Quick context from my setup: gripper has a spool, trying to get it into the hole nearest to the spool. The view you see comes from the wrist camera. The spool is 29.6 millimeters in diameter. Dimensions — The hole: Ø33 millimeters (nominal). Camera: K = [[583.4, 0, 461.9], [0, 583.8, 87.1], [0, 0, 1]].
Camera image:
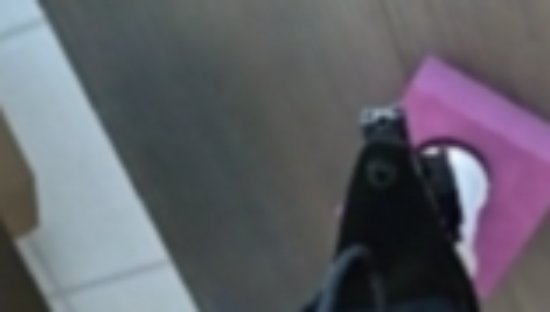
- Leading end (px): (446, 183)
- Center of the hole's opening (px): (445, 180)
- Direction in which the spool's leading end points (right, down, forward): [0.11, -0.32, 0.94]

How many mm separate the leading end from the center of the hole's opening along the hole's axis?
Unclear from this far: about 0 to 14 mm. A closer look would settle it.
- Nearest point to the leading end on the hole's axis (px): (444, 183)
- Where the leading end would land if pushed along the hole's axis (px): (447, 180)
